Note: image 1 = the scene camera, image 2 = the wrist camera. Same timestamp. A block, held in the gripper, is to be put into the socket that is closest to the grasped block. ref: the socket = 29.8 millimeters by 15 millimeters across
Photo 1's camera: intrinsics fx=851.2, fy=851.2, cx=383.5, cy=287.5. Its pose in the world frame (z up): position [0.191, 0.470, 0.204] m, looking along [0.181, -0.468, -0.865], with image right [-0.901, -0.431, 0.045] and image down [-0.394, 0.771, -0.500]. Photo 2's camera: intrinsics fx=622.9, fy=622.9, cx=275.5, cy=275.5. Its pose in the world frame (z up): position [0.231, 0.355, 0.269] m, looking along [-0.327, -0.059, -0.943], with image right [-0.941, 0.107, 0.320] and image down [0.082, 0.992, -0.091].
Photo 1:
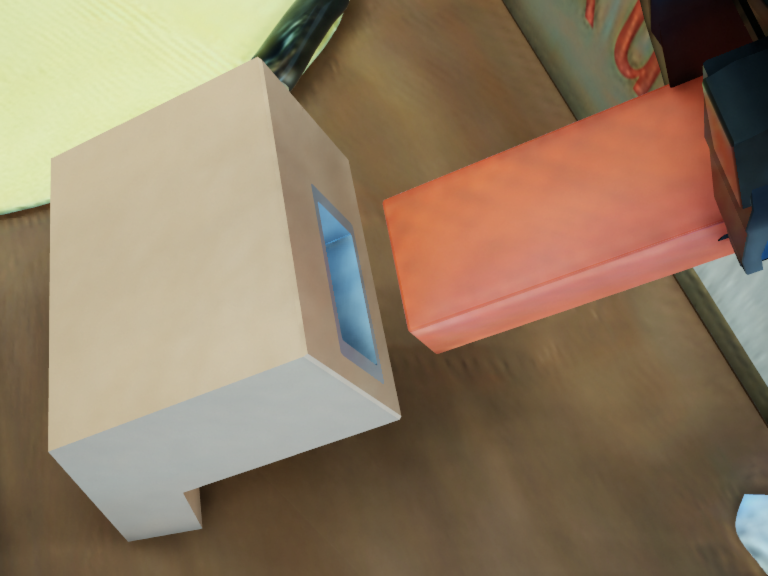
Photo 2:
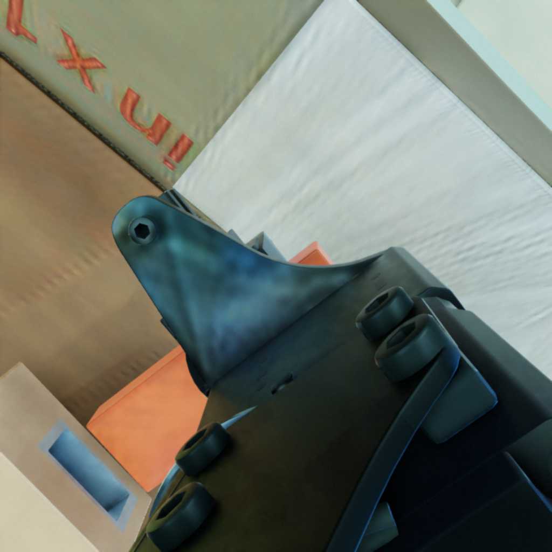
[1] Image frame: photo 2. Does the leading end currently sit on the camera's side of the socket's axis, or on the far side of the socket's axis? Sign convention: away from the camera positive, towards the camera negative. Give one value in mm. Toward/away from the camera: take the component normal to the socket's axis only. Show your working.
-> Photo 2: leading end at (122, 449), socket at (90, 473)
Photo 1: leading end at (408, 277), socket at (347, 282)
Let g be the gap along the axis, d the offset away from photo 2's camera, and s the offset downward in photo 2
s ≈ 0.2 mm
In photo 2 it looks 11.3 mm out along the axis: 0.84 g + 0.54 d = 11.3
In photo 1 it looks 3.2 mm across the axis (down is positive): 0.69 d + 0.72 s = 3.2
Solving: g = 10.6 mm, d = 4.4 mm
=> +4.4
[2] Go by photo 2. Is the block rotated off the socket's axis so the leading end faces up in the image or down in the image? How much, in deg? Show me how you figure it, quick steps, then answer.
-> Leading end at (122, 449)
20 mm back along its center line: (170, 413)
If it were straight, that would be at (169, 411)
The difference has a component of 1.7 px down in the image
At about 3.28 px/mm, that's 1.7 / 3.28 = 0.5 mm
Its tail end leans asin(0.5 / 20) = 1° that way, so its leading end points up in the image
=> up, 1 deg
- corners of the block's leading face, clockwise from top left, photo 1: (380, 199), (408, 229), (435, 355), (407, 332)
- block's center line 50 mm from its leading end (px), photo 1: (672, 178)
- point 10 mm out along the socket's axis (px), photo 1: (395, 264)
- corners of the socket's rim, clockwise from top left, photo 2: (66, 427), (129, 493), (117, 521), (47, 450)
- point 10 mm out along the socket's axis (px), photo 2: (114, 454)
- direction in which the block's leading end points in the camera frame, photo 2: [-0.78, 0.60, 0.17]
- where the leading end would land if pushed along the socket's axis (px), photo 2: (97, 468)
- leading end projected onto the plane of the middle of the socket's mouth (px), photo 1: (358, 296)
